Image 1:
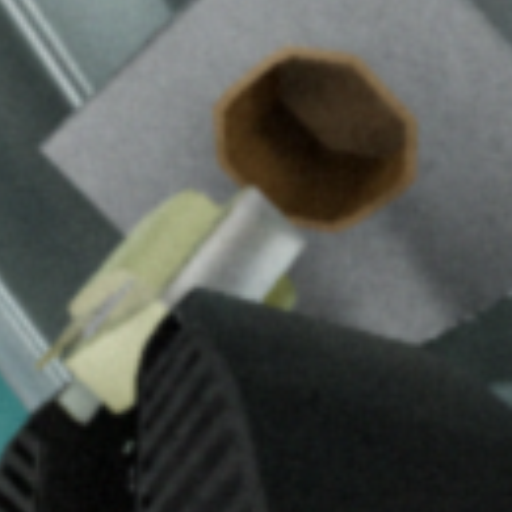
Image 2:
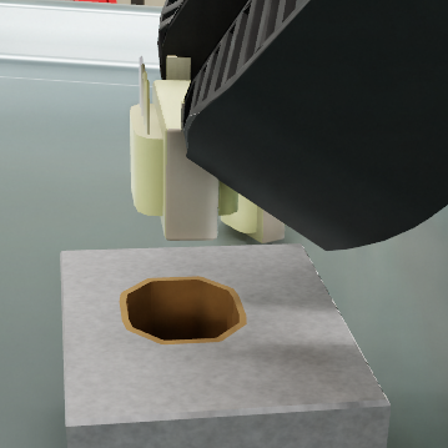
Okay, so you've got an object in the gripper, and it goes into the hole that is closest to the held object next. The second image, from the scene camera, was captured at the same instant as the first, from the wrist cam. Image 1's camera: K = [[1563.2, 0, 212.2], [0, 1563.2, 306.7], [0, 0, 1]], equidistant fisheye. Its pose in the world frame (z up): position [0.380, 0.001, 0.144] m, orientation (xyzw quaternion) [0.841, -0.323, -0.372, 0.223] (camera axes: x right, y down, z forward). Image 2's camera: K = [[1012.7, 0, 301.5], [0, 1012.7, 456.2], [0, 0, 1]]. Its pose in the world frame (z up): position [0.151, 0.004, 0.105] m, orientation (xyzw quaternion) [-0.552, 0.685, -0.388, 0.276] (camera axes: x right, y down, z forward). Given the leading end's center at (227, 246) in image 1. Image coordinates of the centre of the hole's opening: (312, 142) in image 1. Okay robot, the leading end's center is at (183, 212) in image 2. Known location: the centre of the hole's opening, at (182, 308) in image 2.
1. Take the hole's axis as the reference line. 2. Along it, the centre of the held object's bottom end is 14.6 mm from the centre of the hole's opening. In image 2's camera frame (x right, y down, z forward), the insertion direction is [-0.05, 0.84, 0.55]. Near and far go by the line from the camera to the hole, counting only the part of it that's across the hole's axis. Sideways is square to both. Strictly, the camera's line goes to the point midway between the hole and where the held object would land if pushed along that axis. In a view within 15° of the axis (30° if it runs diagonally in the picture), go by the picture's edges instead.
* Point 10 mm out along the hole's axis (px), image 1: (260, 206)
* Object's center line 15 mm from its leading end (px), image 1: (131, 366)
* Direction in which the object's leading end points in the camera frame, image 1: [0.51, -0.66, 0.55]
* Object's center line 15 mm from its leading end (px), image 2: (185, 99)
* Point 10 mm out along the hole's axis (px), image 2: (181, 240)
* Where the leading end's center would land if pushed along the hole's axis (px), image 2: (185, 312)
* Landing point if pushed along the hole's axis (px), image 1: (303, 151)
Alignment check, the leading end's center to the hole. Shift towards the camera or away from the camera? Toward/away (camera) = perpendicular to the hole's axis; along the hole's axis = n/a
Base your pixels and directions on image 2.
Away
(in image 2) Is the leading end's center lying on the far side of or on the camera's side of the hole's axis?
Camera's side
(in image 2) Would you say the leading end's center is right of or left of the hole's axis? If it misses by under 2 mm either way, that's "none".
none
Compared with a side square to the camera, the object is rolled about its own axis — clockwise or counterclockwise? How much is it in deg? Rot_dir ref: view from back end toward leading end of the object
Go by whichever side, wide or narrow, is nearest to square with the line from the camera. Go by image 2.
Counterclockwise, 7°
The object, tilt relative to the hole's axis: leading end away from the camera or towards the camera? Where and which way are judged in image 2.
Away
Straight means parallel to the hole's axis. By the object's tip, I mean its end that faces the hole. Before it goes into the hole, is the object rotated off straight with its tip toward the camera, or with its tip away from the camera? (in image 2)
It's rotated with its tip away from the camera.
